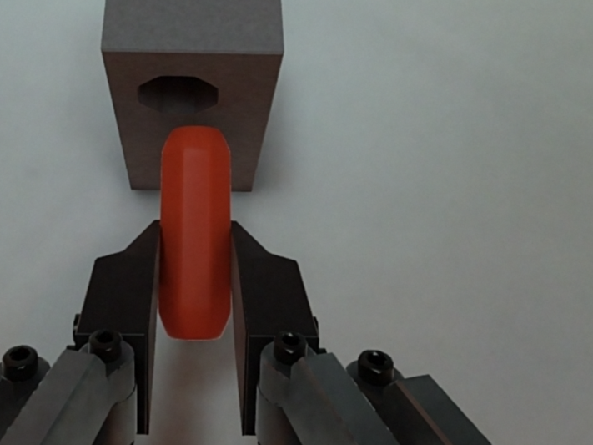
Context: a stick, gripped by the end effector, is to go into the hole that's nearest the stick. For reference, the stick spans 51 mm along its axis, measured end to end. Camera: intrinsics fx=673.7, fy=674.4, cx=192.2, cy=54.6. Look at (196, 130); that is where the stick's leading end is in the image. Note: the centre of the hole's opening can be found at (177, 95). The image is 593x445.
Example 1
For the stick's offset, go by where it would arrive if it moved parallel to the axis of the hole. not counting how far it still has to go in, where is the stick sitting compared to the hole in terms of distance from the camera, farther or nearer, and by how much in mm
farther, 6 mm

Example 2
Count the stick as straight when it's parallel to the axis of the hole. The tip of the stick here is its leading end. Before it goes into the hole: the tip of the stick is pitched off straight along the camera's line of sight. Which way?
Toward the lens

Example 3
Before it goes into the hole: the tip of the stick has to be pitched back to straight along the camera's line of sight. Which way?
Away from the lens

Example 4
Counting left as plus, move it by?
5 mm

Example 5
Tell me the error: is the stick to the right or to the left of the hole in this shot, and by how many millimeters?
To the right, 5 millimeters

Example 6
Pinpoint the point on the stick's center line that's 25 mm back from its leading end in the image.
(195, 227)

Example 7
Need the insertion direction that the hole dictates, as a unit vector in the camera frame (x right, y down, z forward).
[0.02, -0.86, 0.51]

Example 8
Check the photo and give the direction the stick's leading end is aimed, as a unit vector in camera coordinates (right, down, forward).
[0.01, -0.95, 0.32]

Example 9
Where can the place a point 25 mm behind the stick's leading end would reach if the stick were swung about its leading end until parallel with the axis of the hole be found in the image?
(194, 223)

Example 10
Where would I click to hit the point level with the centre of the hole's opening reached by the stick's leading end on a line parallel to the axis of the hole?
(196, 106)
